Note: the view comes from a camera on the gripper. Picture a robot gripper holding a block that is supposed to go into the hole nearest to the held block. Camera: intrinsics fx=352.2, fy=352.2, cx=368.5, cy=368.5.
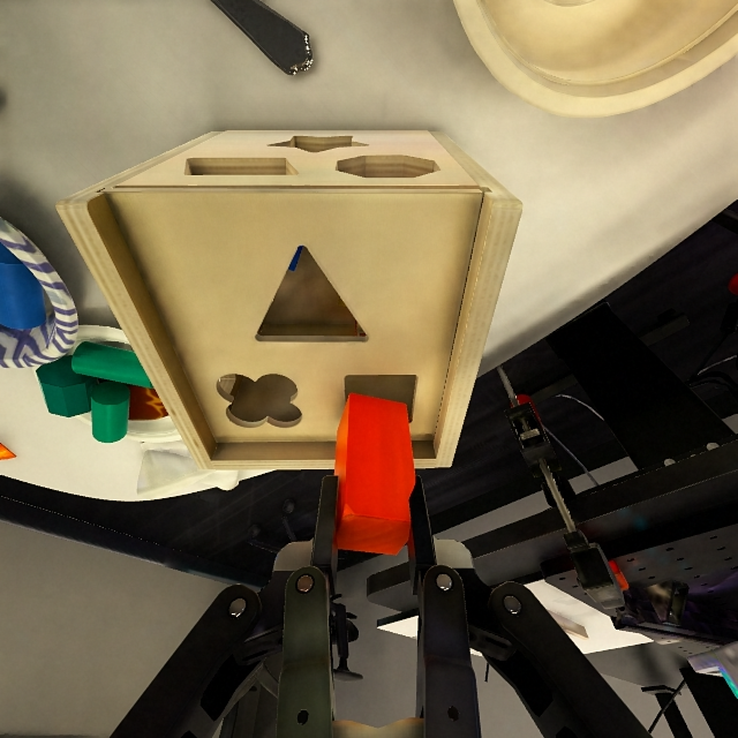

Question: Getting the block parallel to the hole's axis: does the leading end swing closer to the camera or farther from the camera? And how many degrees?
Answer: 0°
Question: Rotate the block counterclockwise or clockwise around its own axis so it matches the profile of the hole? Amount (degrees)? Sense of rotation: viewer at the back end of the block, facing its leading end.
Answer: counterclockwise, 15°
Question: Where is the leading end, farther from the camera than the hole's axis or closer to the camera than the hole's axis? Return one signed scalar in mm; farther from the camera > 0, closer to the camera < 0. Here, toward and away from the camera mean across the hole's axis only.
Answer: 7
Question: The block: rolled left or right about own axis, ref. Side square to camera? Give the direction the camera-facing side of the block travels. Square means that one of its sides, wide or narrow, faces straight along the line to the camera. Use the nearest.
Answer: right
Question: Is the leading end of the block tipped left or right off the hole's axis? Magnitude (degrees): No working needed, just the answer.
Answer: 0°
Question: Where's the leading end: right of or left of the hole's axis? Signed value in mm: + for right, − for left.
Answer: -5
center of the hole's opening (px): [380, 400]
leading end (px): [370, 416]
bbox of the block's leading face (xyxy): [336, 391, 407, 438]
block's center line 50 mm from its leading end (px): [373, 511]
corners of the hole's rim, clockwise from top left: [344, 375], [418, 374], [411, 423], [346, 423]
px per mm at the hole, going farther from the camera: 1.4
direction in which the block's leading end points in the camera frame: [-0.02, -0.65, 0.76]
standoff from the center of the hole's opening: 4 mm
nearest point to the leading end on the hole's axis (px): [380, 407]
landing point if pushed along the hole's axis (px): [370, 410]
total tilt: 0°
